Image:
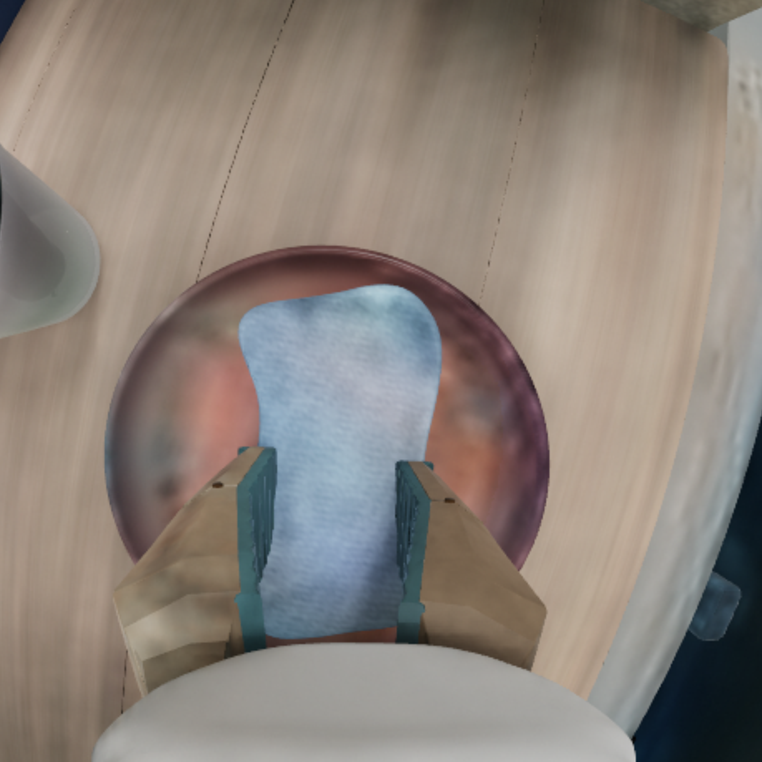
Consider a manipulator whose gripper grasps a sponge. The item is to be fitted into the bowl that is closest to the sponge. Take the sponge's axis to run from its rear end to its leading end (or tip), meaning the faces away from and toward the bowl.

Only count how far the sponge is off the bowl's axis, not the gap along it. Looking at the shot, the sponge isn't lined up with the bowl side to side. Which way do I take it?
Left

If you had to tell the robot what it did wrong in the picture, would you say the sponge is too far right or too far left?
I'd say it's too far right.

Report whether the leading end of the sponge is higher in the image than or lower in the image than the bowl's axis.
Higher

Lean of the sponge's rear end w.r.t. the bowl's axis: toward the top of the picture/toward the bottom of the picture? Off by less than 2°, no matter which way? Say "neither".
Up

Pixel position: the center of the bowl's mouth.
[323, 483]

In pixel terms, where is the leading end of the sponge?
[339, 462]

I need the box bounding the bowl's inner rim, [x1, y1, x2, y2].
[109, 254, 541, 670]

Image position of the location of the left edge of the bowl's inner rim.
[109, 472]

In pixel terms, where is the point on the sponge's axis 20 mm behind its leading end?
[338, 465]

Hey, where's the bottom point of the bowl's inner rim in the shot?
[330, 671]

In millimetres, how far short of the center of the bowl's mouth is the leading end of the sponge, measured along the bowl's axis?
Hard to tell from this far: roughly 23 to 48 mm. A closer look would help.

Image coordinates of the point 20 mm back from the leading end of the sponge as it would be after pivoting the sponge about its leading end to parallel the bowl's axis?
[338, 476]

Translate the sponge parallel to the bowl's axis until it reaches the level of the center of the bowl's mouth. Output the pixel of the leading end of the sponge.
[340, 444]

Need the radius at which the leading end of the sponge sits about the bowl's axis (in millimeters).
19.3 mm
